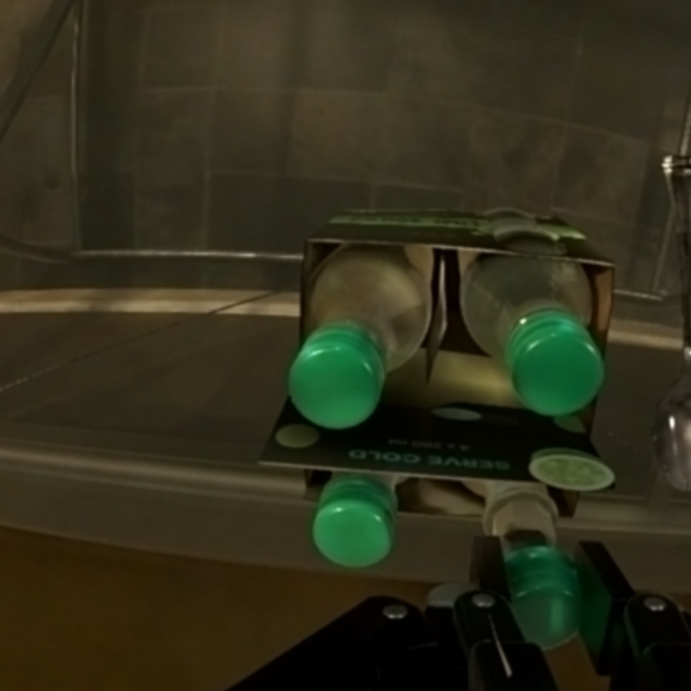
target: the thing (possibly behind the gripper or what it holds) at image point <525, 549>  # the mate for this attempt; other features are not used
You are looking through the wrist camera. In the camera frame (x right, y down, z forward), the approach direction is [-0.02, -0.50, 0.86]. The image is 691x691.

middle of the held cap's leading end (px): x=532, y=579
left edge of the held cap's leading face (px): x=489, y=587
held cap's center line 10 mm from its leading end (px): x=536, y=603
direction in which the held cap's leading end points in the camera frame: [-0.01, -0.48, 0.88]
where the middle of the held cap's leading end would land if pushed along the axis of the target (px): x=525, y=534

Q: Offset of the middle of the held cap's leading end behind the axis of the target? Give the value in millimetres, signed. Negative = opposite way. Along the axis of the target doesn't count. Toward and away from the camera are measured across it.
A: -6.1

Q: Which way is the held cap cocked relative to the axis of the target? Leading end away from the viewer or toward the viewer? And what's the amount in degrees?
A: away, 2 degrees
